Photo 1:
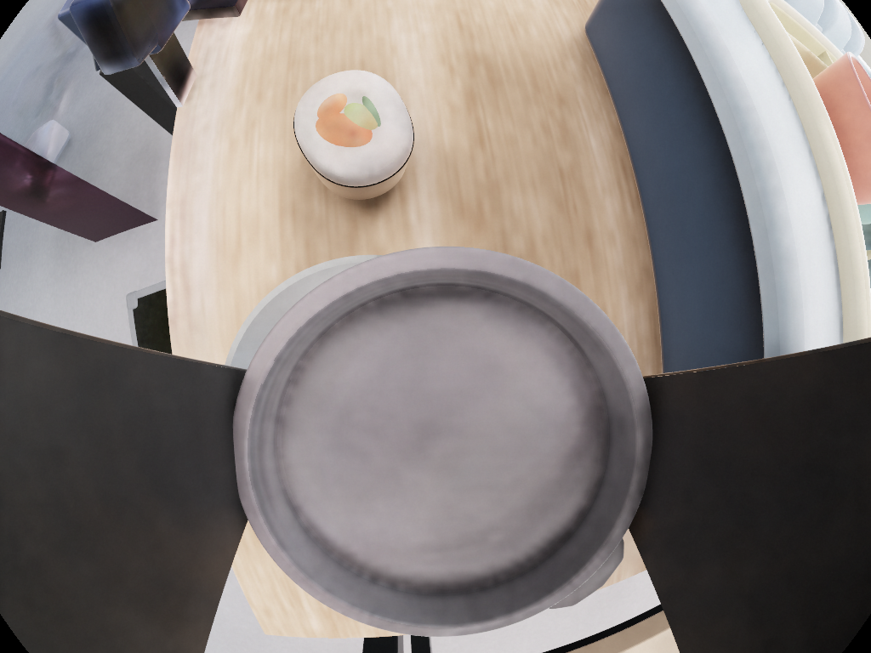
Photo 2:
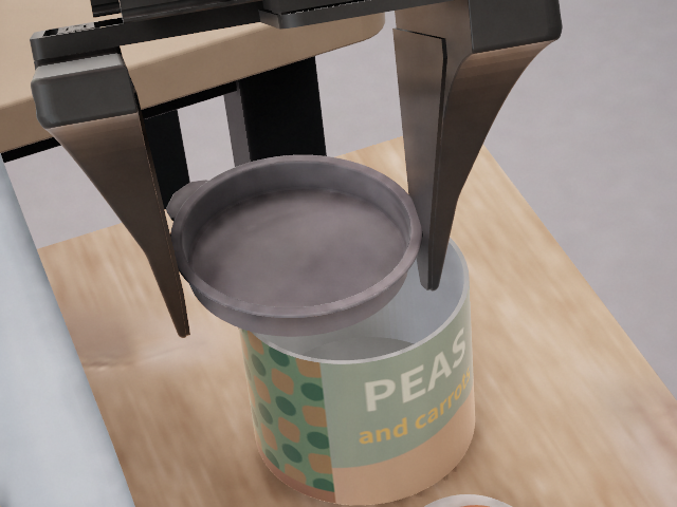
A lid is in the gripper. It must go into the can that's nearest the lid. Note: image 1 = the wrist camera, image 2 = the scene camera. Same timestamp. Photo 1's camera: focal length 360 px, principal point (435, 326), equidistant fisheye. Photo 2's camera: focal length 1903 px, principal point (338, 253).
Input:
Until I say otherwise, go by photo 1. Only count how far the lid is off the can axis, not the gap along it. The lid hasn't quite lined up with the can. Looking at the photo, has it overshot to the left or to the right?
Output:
It has overshot to the right.

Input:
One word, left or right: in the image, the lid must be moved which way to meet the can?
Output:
left

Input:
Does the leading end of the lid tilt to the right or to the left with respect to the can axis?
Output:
right

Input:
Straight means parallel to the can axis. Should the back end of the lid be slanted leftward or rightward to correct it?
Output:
It should be slanted rightward.

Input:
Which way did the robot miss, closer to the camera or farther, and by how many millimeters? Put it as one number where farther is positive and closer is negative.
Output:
+3.7 mm

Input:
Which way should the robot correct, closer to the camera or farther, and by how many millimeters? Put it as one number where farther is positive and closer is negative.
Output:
-3.7 mm
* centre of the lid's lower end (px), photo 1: (444, 459)
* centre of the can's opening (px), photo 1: (371, 425)
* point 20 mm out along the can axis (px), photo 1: (358, 466)
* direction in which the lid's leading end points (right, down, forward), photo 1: [-0.03, -0.01, 1.00]
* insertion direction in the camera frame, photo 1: [-0.08, -0.01, 1.00]
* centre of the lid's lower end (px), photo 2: (297, 261)
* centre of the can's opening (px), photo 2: (350, 282)
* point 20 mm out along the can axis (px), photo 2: (344, 225)
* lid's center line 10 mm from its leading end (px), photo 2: (296, 232)
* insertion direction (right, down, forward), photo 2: [0.09, 0.75, 0.65]
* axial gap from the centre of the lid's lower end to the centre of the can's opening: 8.1 mm
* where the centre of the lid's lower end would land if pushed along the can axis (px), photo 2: (301, 284)
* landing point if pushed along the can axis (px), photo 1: (440, 443)

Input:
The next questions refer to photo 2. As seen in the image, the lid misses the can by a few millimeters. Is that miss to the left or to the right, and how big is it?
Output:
To the left, 13.3 mm

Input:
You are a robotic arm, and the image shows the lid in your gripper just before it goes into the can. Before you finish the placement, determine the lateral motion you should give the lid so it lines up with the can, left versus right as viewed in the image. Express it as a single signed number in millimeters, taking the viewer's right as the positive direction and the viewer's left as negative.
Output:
+13.3 mm

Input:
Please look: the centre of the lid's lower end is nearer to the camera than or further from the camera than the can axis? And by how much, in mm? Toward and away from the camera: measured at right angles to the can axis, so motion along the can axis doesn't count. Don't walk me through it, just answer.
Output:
1.9 mm further

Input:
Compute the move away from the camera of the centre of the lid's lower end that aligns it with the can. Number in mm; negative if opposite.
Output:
-1.9
